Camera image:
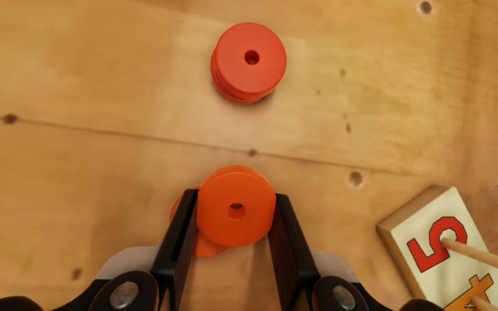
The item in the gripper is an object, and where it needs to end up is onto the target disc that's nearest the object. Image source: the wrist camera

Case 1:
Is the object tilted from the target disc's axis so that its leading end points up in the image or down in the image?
up

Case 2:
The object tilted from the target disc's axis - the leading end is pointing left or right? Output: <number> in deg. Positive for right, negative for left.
2

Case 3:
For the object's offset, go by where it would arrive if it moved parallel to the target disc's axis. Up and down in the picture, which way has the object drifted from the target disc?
Up

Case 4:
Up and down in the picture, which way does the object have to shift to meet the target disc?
Down
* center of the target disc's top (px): (206, 221)
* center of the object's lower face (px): (236, 201)
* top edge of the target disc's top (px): (206, 185)
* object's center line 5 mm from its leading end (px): (236, 206)
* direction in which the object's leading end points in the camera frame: [-0.09, -0.23, 0.97]
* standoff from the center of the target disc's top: 12.6 mm
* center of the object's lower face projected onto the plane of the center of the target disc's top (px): (234, 196)
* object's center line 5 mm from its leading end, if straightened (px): (236, 203)
